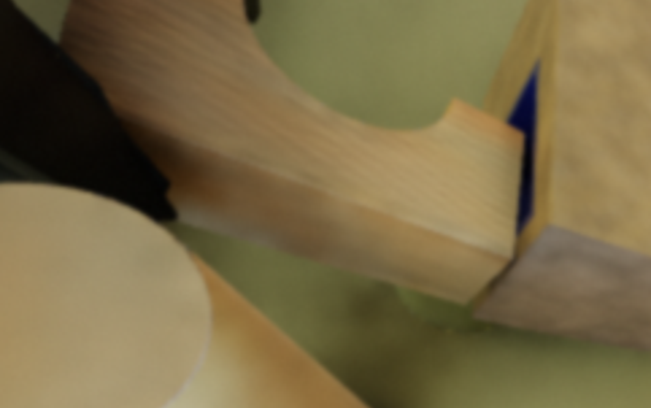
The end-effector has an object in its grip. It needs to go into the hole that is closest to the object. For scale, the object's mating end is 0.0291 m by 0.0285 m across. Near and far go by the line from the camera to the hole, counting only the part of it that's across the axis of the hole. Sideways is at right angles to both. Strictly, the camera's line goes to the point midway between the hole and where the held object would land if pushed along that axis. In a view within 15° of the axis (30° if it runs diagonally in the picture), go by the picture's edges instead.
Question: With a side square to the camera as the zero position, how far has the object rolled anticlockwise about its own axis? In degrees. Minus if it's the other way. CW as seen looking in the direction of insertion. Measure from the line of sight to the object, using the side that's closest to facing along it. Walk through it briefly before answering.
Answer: Across its leading end, its midline runs from [487, 284] to [499, 167]
Square to the camera, that would run from [476, 287] to [511, 158]
So it's rolled about 31° anticlockwise
Answer: 31

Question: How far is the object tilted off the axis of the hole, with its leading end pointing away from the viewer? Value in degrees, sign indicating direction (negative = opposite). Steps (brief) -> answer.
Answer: If it were straight, the object would be seen about 78° from end-on
It's seen about 75° from end-on
Its tail end leans 78 - 75 = 3° toward the viewer, so its leading end points away from the viewer
Answer: 3

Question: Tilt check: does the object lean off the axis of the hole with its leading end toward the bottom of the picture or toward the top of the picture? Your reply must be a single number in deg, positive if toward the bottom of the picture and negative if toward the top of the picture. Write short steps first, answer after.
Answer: Leading end at [493, 224]
50 mm back along its center line: [185, 104]
If it were straight, that would be at [184, 131]
The difference has a component of 26.7 px toward the top of the picture
At about 6.44 px/mm, that's 26.7 / 6.44 = 4.1 mm
Its tail end leans asin(4.1 / 50) = 5° that way, so its leading end points toward the bottom of the picture
Answer: 5

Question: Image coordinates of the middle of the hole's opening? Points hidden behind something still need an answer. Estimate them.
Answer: [509, 177]

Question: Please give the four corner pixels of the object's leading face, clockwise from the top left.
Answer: [525, 132], [513, 259], [465, 305], [477, 196]

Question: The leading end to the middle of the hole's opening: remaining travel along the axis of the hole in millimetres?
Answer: 1.9 mm

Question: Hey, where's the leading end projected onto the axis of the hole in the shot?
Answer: [500, 174]
